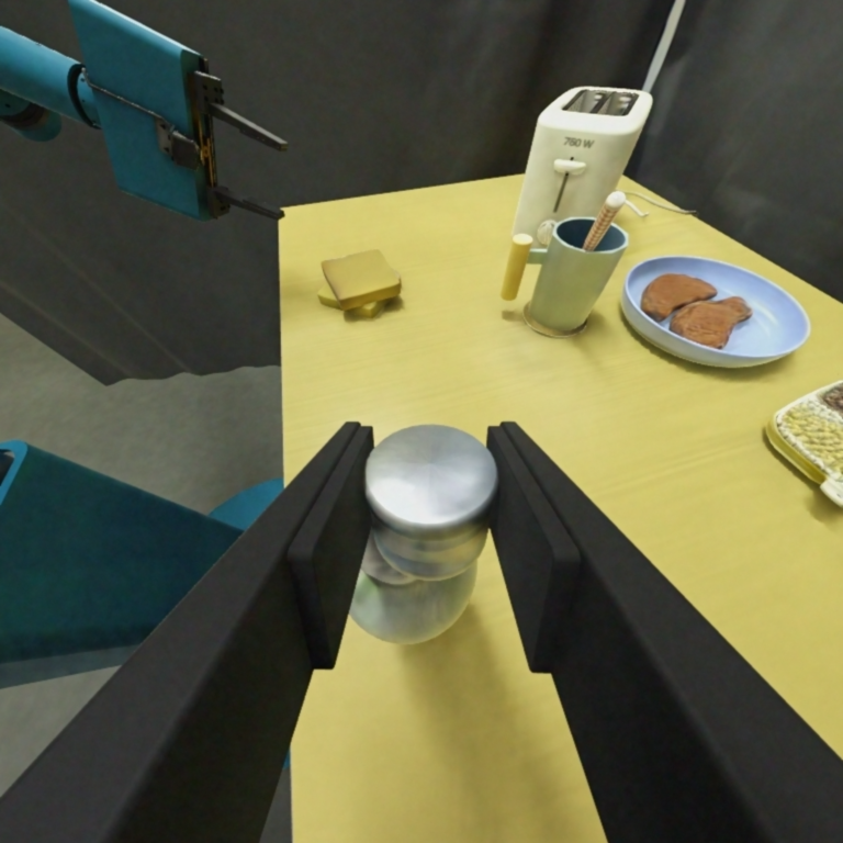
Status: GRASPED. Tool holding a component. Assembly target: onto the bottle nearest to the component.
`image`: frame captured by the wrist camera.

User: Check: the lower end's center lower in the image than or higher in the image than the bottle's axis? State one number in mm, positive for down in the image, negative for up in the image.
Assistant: +1.4
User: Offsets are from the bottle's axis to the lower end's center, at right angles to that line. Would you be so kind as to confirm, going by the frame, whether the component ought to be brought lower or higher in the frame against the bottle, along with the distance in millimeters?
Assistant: Higher, 1.4 mm
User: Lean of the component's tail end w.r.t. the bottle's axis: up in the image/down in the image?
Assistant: up
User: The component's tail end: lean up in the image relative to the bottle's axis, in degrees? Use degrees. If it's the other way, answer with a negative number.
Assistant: +20
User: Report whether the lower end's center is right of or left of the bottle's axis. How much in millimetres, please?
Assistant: 10.7 mm right
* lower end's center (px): (430, 524)
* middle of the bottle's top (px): (392, 525)
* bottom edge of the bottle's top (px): (389, 580)
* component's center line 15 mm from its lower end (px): (430, 486)
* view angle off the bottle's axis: 14°
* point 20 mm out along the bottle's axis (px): (382, 505)
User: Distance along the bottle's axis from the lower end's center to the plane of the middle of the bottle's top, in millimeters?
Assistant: Hard to tell from nearly end-on: roughly 0 to 10 mm. A look from the side would settle it.
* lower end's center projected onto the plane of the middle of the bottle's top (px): (430, 530)
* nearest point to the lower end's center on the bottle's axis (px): (389, 518)
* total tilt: 20°
